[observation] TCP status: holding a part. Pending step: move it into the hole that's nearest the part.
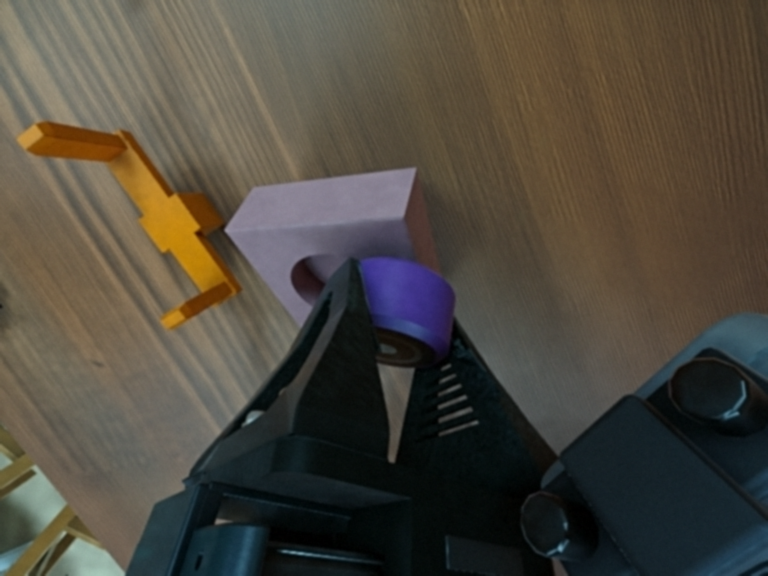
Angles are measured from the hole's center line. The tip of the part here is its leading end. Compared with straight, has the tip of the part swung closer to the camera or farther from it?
closer

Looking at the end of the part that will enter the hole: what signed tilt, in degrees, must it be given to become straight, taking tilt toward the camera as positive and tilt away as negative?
-9°

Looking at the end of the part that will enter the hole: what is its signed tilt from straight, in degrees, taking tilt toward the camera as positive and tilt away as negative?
9°

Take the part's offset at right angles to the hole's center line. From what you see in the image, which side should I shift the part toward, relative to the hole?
The left

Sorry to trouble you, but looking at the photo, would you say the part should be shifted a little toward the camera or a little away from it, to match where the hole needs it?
away

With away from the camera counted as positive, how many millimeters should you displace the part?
20 mm
